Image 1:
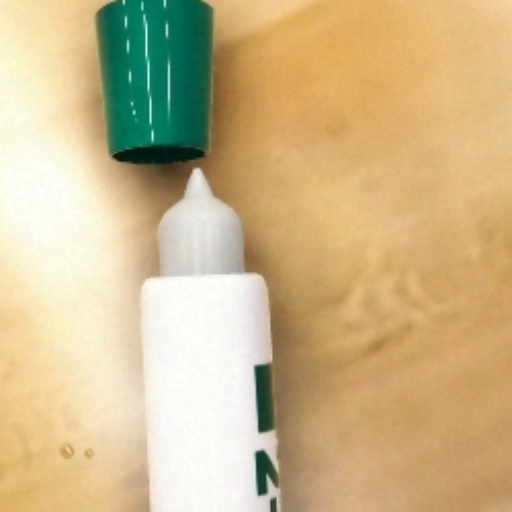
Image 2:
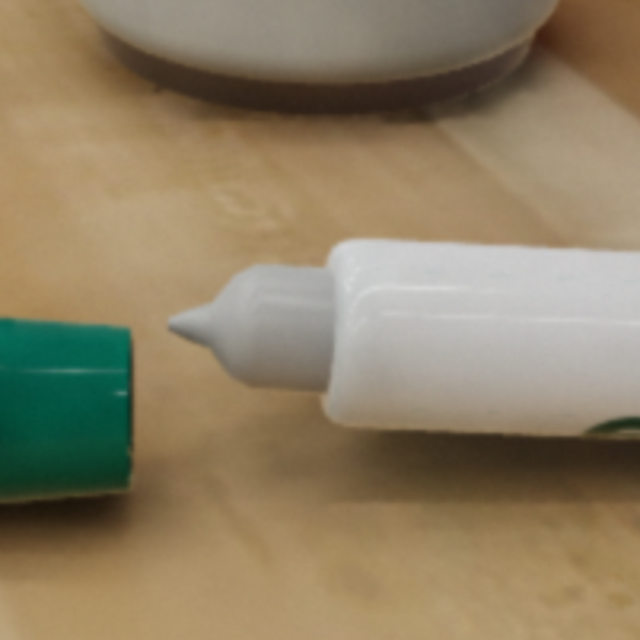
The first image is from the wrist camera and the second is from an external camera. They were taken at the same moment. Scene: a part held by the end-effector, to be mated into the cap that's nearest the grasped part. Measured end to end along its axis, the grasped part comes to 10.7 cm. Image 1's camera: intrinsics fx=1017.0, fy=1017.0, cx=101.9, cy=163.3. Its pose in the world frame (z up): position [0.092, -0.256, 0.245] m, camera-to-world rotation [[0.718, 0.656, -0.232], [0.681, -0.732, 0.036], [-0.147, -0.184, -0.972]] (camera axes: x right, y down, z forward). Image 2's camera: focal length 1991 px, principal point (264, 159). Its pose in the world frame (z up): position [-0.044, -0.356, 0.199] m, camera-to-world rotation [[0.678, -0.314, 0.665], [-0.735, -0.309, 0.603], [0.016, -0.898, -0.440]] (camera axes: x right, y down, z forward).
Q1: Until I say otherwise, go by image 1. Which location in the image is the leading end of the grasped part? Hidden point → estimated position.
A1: (196, 169)
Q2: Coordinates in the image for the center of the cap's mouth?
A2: (159, 155)
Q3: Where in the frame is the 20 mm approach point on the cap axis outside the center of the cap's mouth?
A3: (163, 291)
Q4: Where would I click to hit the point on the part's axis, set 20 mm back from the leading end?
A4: (205, 312)
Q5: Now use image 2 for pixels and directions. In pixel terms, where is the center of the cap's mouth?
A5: (131, 408)
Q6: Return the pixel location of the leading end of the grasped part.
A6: (168, 323)
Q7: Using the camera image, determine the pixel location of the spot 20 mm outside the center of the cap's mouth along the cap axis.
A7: (348, 407)
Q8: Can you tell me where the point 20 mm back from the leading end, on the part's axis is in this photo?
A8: (380, 333)
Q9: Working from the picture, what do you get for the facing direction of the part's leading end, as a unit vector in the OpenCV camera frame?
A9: [-1.00, -0.05, -0.08]
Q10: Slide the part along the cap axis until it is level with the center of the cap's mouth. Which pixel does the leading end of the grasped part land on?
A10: (131, 324)
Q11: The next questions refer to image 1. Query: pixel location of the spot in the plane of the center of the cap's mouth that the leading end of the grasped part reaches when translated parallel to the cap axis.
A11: (195, 145)
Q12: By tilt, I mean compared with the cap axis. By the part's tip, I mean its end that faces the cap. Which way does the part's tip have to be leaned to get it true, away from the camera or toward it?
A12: Away
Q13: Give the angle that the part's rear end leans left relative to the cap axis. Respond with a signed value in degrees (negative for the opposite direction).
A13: -1
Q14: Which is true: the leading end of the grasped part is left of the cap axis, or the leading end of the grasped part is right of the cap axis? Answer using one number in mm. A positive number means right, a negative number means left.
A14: +5
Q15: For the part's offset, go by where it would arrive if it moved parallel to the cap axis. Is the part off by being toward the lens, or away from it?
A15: Toward the lens, 6 mm.
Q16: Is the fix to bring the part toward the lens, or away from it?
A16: Away from the lens, 6 mm.
